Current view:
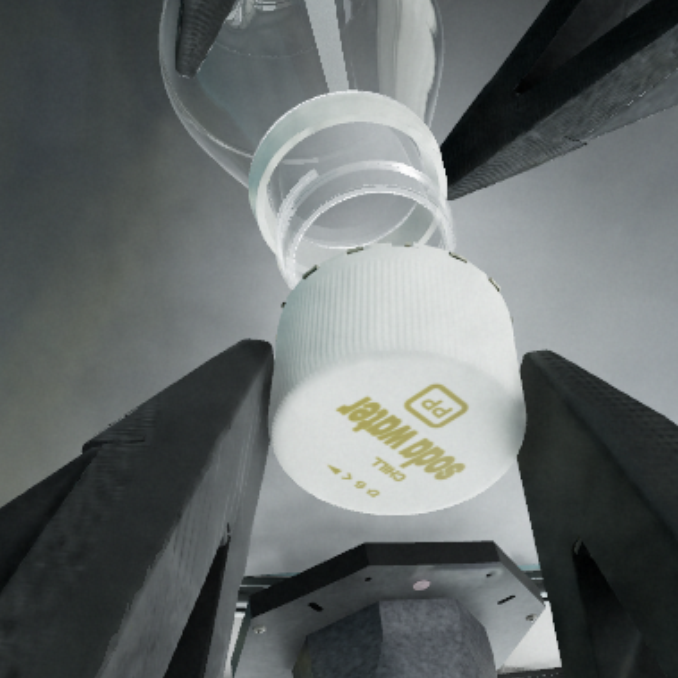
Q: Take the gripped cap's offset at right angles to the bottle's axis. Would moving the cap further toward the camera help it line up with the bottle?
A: Yes

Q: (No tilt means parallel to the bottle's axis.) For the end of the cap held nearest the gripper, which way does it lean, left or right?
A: left

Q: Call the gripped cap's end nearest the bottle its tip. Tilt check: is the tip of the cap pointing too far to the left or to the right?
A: right
